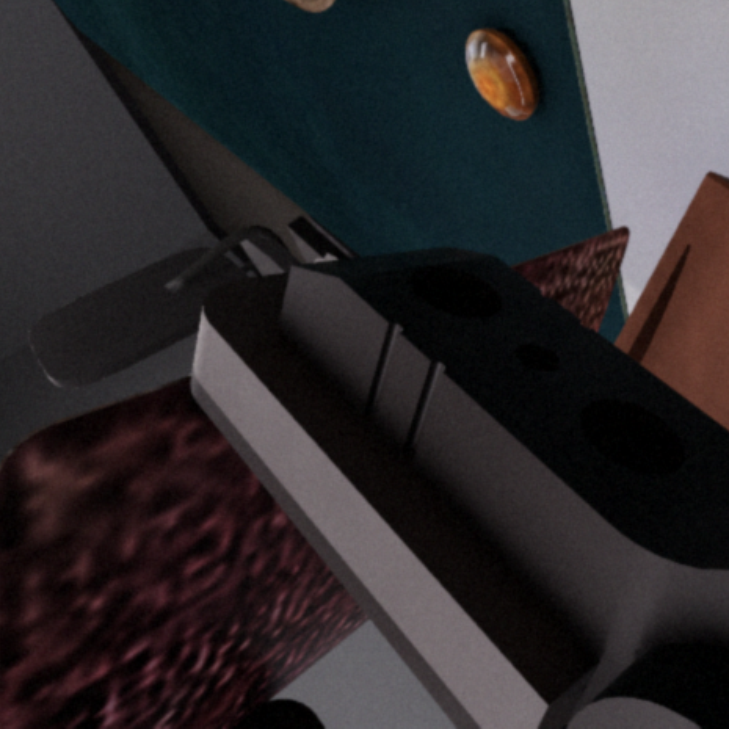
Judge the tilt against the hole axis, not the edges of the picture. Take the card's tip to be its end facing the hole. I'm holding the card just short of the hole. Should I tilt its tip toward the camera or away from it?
Toward the camera.
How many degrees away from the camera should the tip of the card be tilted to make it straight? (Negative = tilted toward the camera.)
-14°
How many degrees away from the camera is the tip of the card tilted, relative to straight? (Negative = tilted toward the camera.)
14°
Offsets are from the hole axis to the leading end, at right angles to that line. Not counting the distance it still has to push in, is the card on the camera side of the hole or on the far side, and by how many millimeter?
On the far side, 1 mm.
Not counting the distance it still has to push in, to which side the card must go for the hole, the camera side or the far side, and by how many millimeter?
To the camera side, 1 mm.
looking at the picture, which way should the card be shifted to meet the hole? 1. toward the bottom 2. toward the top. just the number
1
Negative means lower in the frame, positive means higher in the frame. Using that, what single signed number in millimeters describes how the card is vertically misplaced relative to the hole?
+3 mm
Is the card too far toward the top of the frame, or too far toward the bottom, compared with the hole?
Too far toward the top
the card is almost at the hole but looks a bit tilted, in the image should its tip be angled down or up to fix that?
its tip should be angled down.
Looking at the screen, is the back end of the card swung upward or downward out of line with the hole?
downward
